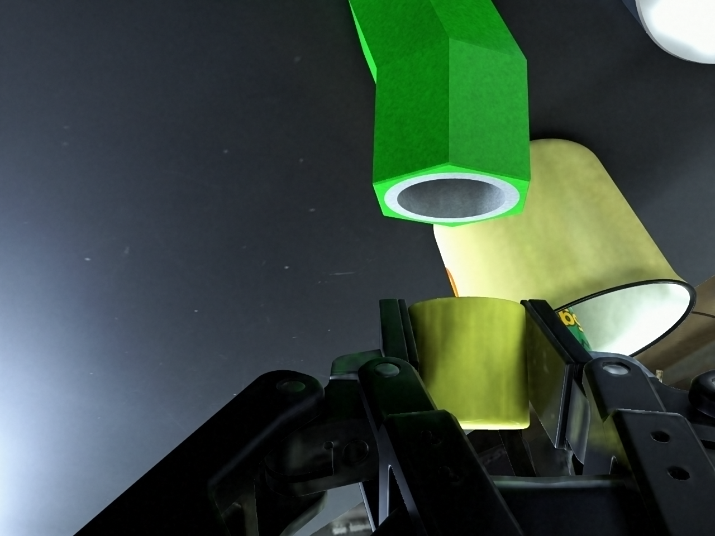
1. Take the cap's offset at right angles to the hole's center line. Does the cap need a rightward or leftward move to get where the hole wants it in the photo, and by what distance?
Leftward, 4 mm

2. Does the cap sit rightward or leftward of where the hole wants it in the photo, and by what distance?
Rightward, 4 mm

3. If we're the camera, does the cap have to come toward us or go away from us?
away from us

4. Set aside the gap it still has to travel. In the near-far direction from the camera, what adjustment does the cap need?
Move it farther from the camera.

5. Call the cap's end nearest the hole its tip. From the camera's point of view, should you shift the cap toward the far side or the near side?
The far side
